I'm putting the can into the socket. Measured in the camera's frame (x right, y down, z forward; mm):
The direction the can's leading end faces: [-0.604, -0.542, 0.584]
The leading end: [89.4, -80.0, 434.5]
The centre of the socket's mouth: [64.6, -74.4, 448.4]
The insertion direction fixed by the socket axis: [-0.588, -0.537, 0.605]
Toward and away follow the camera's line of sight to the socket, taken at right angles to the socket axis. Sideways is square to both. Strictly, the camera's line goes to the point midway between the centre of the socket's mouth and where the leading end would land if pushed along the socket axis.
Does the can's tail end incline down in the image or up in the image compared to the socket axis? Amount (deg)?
0 degrees
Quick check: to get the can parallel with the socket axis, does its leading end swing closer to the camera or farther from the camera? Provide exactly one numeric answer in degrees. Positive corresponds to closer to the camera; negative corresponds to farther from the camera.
-2
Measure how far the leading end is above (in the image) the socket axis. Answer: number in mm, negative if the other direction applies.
20.6
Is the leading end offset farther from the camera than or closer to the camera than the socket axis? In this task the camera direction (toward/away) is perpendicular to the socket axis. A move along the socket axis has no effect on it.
Farther
